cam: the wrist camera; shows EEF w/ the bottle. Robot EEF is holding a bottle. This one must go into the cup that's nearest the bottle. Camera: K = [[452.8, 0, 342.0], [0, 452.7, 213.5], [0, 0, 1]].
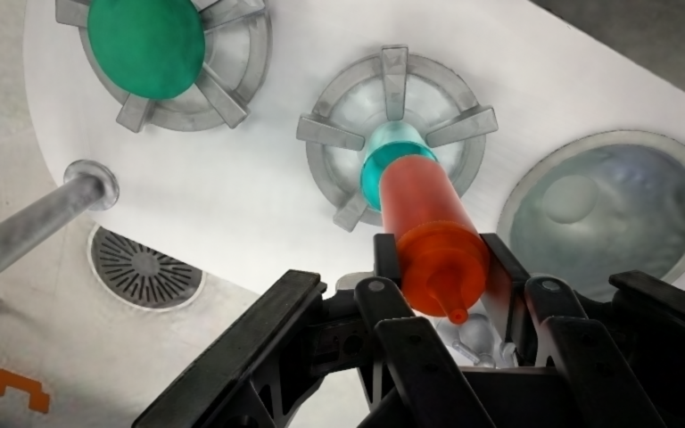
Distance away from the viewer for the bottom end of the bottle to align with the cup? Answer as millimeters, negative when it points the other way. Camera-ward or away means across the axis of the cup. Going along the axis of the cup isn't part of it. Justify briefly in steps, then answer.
Leading end at (412, 185), cup at (401, 180)
Gap along the axis ≈ 34.4 mm
Pushed straight in, it lands at (407, 163)
Its miss has a component of 14.9 px toward the viewer
Scale that way ≈ 1.6 px/mm
Offset = 14.9 / 1.6 = 9.3 mm
=> 9.3

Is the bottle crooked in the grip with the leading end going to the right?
yes

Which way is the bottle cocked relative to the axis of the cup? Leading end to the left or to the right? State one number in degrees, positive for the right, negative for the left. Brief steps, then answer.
Leading end at (412, 185)
50 mm back along its center line: (422, 234)
If it were straight, that would be at (423, 230)
The difference has a component of 1.8 px to the left
At about 2.45 px/mm, that's 1.8 / 2.45 = 0.7 mm
Its back end leans asin(0.7 / 50) = 1° that way, so its leading end points to the right
=> 1

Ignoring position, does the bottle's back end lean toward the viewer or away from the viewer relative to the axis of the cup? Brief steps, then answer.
Leading end at (412, 185)
50 mm back along its center line: (422, 234)
If it were straight, that would be at (423, 230)
The difference has a component of 3.1 px away from the viewer
At about 2.14 px/mm, that's 3.1 / 2.14 = 1.4 mm
Its back end leans asin(1.4 / 50) = 2° that way, so its leading end points toward the viewer
=> away

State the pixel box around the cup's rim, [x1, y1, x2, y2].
[362, 143, 440, 215]

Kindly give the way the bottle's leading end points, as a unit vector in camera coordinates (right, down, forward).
[0.06, -0.45, 0.89]
